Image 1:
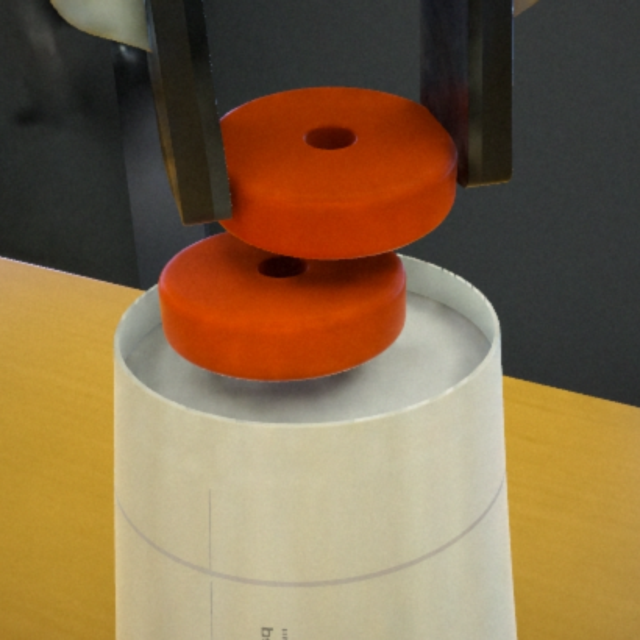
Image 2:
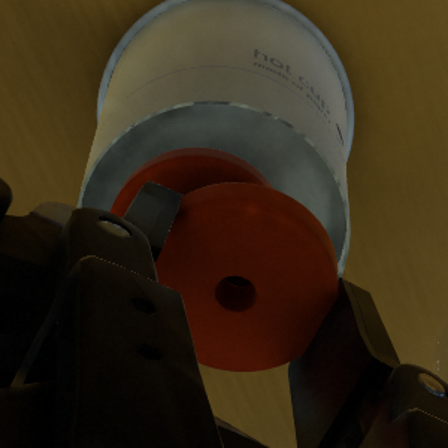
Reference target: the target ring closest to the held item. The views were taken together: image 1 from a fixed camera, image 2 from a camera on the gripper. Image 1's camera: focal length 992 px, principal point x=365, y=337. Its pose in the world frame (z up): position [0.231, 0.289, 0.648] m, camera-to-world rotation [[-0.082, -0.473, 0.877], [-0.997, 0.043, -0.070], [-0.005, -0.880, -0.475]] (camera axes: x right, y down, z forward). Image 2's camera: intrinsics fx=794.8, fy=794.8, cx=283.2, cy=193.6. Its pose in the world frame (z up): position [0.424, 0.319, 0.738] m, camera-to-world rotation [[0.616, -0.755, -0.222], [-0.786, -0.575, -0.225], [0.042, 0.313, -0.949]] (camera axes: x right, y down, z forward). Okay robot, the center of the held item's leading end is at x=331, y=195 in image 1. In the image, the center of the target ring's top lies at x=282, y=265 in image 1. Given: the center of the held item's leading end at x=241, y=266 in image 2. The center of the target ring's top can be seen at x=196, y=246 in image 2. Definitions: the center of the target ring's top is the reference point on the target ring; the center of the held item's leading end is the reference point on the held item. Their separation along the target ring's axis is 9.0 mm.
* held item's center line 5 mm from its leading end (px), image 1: x=330, y=166
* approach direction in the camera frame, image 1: [0.01, 0.88, 0.47]
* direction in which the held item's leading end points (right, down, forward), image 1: [0.00, 0.79, 0.62]
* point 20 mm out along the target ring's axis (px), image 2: x=189, y=287
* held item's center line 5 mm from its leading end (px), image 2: x=238, y=280
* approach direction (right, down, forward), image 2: [-0.04, -0.31, 0.95]
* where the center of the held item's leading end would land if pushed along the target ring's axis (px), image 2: x=242, y=248
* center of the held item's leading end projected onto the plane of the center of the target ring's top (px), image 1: x=332, y=250
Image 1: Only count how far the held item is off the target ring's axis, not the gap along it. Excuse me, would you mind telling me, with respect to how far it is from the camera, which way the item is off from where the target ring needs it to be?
Too far from the camera
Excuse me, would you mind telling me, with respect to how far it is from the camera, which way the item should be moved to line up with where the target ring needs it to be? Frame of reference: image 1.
Nearer the camera
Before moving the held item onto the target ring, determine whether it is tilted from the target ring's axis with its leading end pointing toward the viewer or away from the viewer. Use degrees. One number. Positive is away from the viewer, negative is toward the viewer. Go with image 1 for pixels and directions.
9.8
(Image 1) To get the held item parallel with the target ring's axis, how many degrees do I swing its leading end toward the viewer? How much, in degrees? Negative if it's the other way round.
9.8
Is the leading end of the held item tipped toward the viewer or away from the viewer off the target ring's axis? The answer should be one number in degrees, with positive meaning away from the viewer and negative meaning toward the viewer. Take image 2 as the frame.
-8.2
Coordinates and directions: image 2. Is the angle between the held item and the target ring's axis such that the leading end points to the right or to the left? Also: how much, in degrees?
5.4° right
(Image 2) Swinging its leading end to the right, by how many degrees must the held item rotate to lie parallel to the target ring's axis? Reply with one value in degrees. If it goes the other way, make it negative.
-5.4
